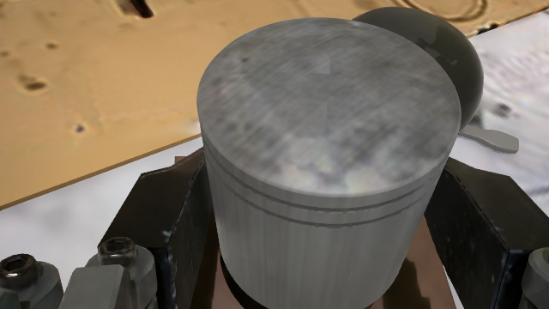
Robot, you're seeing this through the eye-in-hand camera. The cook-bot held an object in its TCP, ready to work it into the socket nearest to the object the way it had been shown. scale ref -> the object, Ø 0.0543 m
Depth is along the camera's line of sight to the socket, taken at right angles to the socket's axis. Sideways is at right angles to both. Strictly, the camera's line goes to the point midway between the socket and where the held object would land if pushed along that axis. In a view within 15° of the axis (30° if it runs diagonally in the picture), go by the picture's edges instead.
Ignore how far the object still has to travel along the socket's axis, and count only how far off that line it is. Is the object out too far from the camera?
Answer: No
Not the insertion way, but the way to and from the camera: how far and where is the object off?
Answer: 3 mm too close to the camera
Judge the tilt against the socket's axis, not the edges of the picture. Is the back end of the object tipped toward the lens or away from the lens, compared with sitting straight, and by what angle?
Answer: Away from the lens, 2.1°
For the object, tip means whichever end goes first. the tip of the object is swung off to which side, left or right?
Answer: right
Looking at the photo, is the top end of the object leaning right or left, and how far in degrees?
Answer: Left, 8.8°
